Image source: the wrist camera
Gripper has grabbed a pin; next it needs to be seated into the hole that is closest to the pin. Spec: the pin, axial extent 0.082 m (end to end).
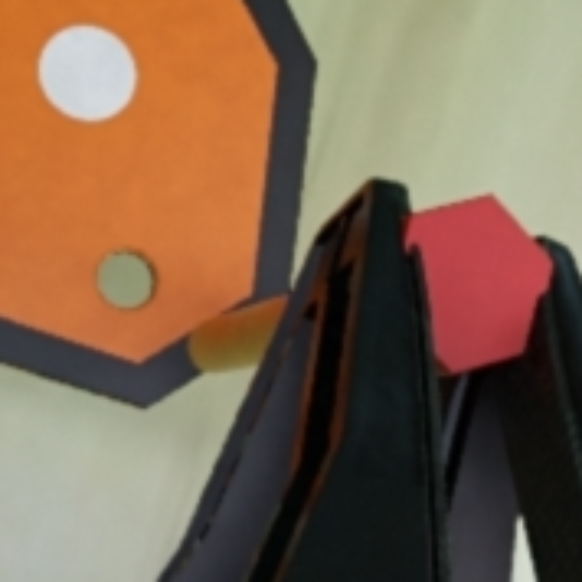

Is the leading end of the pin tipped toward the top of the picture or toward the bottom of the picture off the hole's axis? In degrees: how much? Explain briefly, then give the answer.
Leading end at (211, 347)
50 mm back along its center line: (341, 315)
If it were straight, that would be at (322, 284)
The difference has a component of 29.9 px toward the bottom of the picture
At about 8.84 px/mm, that's 29.9 / 8.84 = 3.4 mm
Its back end leans asin(3.4 / 50) = 4° that way, so its leading end points toward the top of the picture
Answer: 4° up

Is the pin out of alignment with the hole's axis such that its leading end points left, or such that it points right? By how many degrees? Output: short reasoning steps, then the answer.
Leading end at (211, 347)
50 mm back along its center line: (341, 315)
If it were straight, that would be at (322, 284)
The difference has a component of 19.0 px right
At about 8.51 px/mm, that's 19.0 / 8.51 = 2.2 mm
Its back end leans asin(2.2 / 50) = 3° that way, so its leading end points left
Answer: 3° left

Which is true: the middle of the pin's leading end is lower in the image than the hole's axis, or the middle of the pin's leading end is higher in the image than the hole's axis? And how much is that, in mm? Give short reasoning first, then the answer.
Leading end at (211, 347), hole at (126, 278)
Gap along the axis ≈ 28.1 mm
Pushed straight in, it lands at (169, 371)
Its miss has a component of 90.5 px toward the bottom of the picture
Scale that way ≈ 6.06 px/mm
Offset = 90.5 / 6.06 = 14.9 mm
Answer: 14.9 mm lower
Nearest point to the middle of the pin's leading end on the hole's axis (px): (163, 242)
